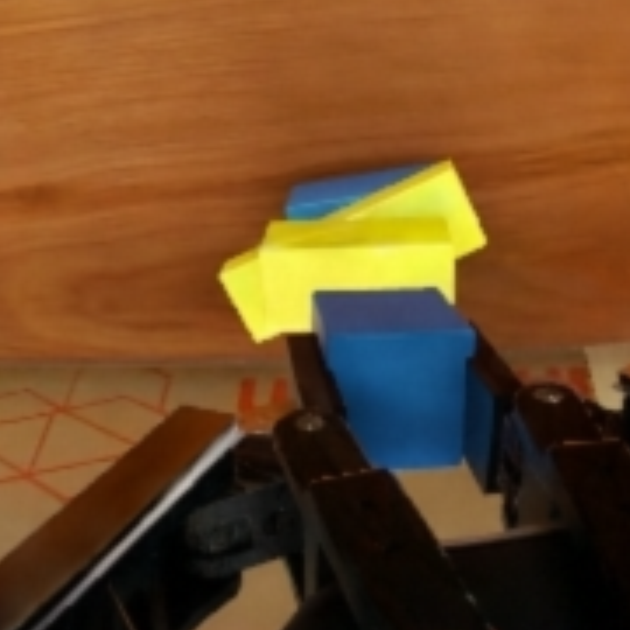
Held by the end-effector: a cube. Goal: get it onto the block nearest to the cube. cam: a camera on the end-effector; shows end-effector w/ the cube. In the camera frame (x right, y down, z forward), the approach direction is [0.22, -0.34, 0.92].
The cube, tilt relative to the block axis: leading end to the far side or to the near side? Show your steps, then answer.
Leading end at (372, 350)
20 mm back along its center line: (390, 387)
If it were straight, that would be at (371, 396)
The difference has a component of 9.2 px to the near side
At about 4.18 px/mm, that's 9.2 / 4.18 = 2.2 mm
Its back end leans asin(2.2 / 20) = 6° that way, so its leading end points to the far side
=> Far side

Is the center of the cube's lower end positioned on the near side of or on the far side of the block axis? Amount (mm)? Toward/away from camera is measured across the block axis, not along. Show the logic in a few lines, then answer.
Leading end at (372, 350), block at (357, 290)
Gap along the axis ≈ 64.6 mm
Pushed straight on, it lands at (374, 248)
Its miss has a component of 42.2 px to the near side
Scale that way ≈ 3.04 px/mm
Offset = 42.2 / 3.04 = 13.9 mm
=> Near side, 13.9 mm

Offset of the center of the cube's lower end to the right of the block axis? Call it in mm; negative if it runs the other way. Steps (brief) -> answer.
Leading end at (372, 350), block at (357, 290)
Gap along the axis ≈ 64.6 mm
Pushed straight on, it lands at (374, 248)
Its miss has a component of 15.8 px right
Scale that way ≈ 3.27 px/mm
Offset = 15.8 / 3.27 = 4.8 mm
=> 4.8

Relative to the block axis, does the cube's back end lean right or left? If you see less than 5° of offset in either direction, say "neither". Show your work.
Leading end at (372, 350)
20 mm back along its center line: (390, 387)
If it were straight, that would be at (371, 396)
The difference has a component of 18.2 px right
At about 4.86 px/mm, that's 18.2 / 4.86 = 3.7 mm
Its back end leans asin(3.7 / 20) = 11° that way, so its leading end points left
=> Right
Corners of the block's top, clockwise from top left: (257, 249), (455, 244), (453, 329), (264, 333)
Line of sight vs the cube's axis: 25°
